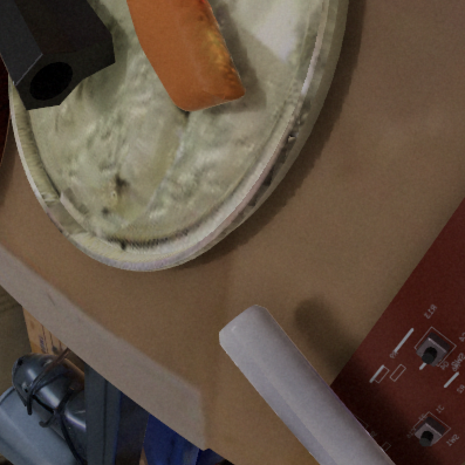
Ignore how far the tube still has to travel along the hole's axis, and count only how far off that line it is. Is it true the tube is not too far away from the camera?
Yes
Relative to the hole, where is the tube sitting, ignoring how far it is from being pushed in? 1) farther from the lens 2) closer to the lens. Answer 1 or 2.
2
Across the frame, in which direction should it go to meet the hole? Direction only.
left
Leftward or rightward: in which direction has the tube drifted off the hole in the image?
Rightward
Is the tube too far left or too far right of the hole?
right
